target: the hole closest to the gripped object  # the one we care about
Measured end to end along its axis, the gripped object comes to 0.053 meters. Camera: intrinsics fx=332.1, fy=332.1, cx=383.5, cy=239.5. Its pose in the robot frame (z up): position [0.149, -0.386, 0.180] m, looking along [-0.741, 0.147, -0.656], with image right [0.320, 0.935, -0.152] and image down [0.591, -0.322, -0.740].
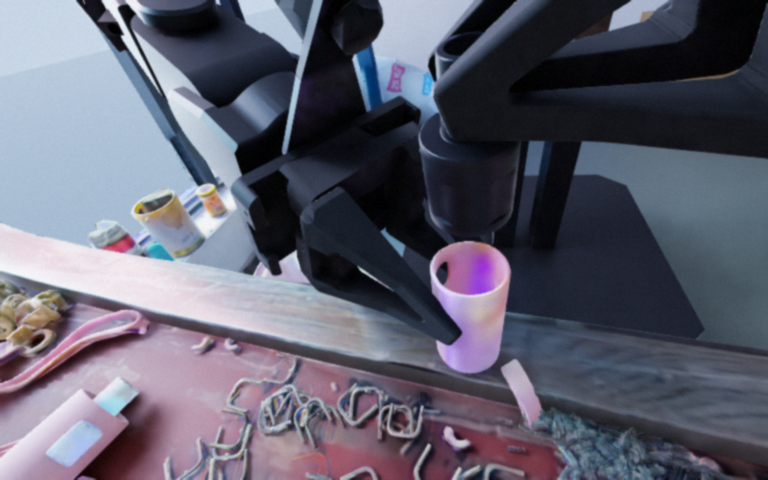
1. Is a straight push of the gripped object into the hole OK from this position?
No. Tilt the gripped object's back end 10° to the far side, pivoting on its leading end. Move the gripped object 1 mm to the near side. Then slide it straight in.

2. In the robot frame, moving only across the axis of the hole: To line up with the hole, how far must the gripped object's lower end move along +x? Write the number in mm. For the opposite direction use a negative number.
1

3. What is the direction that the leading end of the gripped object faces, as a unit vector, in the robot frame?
[-0.13, 0.11, -0.99]

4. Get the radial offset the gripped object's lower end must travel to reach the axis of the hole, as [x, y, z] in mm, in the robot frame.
[0.6, -0.2, 0.0]
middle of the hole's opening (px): (469, 266)
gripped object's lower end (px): (470, 207)
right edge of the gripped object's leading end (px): (512, 207)
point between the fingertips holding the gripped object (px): (438, 98)
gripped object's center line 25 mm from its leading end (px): (468, 147)
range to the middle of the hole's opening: 13.7 cm
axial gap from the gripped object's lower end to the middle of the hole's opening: 29 mm
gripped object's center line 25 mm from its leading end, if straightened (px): (471, 139)
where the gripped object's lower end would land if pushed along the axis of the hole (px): (468, 265)
